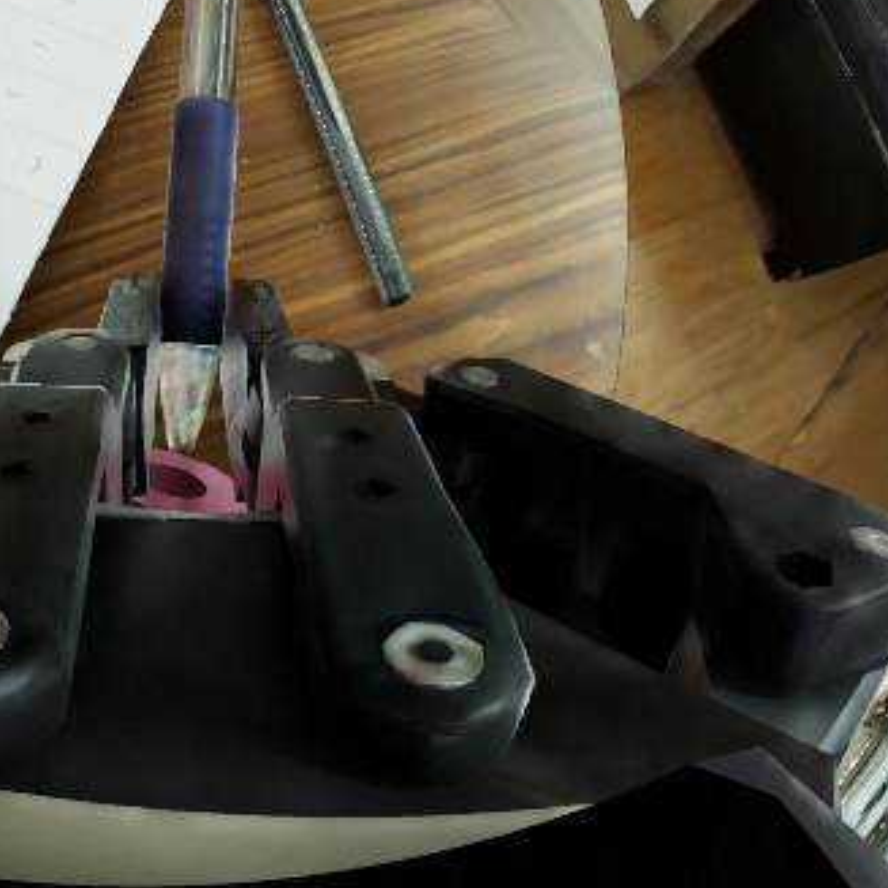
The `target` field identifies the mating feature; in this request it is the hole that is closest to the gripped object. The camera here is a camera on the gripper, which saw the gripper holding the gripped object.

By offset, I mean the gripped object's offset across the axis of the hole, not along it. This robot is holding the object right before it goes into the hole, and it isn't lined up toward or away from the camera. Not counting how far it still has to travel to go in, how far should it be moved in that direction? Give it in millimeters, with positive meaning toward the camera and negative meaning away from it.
+3 mm
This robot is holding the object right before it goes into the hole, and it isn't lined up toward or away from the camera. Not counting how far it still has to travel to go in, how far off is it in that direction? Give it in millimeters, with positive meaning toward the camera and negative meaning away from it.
-3 mm
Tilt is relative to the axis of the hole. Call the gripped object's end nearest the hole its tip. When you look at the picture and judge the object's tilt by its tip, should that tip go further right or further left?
The tip should go further left.
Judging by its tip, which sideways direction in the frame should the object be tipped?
Left
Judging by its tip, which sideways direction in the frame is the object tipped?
Right
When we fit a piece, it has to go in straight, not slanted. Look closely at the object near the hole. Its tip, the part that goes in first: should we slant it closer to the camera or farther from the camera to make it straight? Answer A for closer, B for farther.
B
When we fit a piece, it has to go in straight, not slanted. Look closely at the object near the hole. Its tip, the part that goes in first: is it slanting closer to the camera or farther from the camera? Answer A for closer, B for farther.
A
